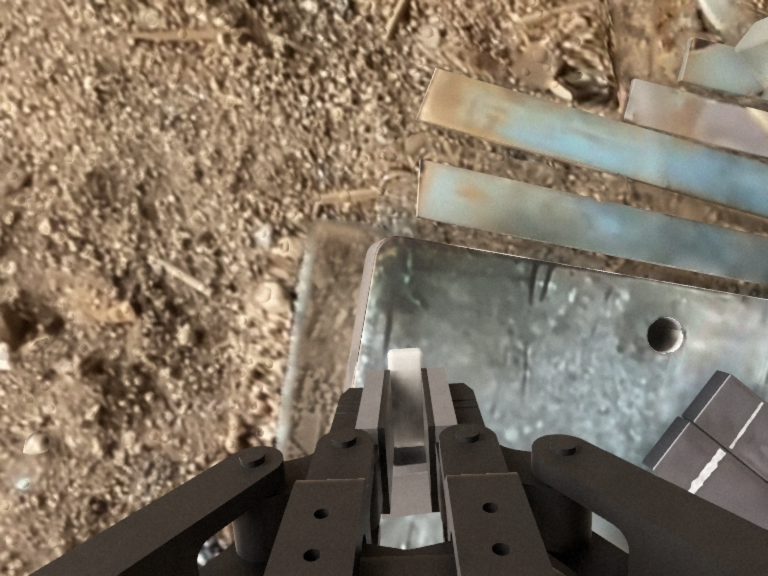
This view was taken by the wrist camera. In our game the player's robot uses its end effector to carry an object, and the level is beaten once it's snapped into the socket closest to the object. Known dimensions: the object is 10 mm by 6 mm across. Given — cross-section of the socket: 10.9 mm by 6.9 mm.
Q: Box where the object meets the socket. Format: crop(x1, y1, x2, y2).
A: crop(320, 300, 500, 480)
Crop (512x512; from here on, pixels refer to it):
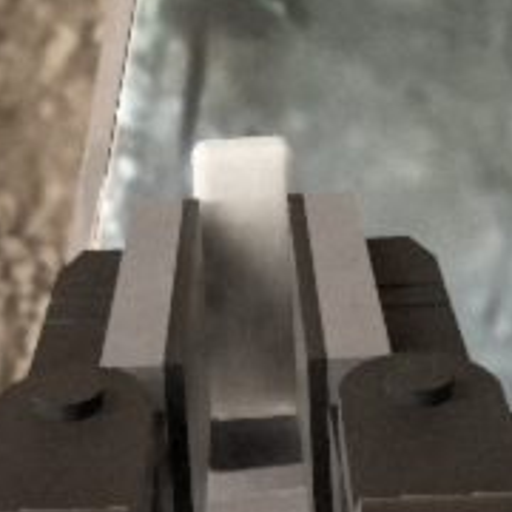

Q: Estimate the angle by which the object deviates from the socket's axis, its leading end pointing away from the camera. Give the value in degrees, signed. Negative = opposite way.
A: -27

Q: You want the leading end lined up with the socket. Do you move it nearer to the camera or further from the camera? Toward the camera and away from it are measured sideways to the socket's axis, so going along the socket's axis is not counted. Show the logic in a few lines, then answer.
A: Leading end at (256, 410), socket at (254, 440)
Gap along the axis ≈ 7.6 mm
Pushed straight in, it lands at (259, 460)
Its miss has a component of 20.1 px nearer to the camera
Scale that way ≈ 7.58 px/mm
Offset = 20.1 / 7.58 = 2.7 mm
Answer: further

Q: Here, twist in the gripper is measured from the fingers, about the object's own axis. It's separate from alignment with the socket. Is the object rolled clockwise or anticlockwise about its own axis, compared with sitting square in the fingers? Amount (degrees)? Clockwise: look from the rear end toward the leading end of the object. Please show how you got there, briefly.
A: Across its leading end, its midline runs from (208, 414) to (305, 407)
Square in the fingers, that would run from (208, 412) to (305, 408)
So it's rolled about 5° anticlockwise
Answer: anticlockwise, 5 degrees
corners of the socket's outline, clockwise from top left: (200, 421), (300, 409), (310, 460), (207, 472)
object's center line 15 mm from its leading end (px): (249, 267)
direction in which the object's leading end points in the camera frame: [0.06, 0.99, 0.10]
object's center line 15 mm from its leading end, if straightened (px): (251, 304)
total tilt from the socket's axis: 27 degrees
